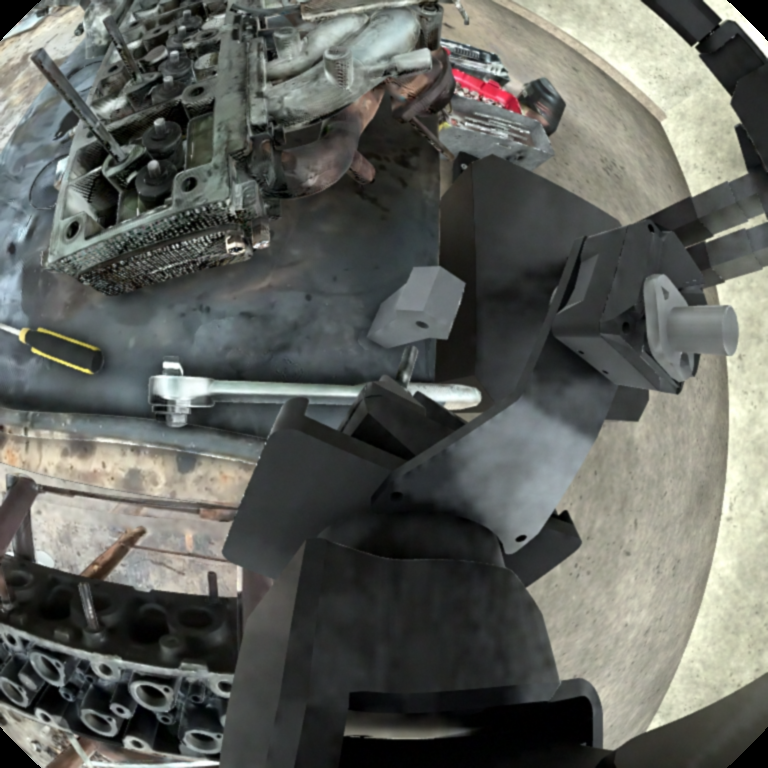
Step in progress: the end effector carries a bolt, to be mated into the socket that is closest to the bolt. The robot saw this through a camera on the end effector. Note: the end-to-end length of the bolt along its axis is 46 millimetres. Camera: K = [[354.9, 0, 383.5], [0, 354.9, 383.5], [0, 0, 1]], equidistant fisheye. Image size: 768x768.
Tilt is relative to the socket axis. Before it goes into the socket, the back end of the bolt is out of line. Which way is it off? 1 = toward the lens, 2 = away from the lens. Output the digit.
1

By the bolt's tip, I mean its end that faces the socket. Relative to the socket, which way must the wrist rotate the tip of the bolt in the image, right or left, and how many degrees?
Right, 3 degrees

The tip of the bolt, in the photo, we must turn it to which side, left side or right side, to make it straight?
right

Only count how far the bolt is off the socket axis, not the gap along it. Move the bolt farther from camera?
Yes
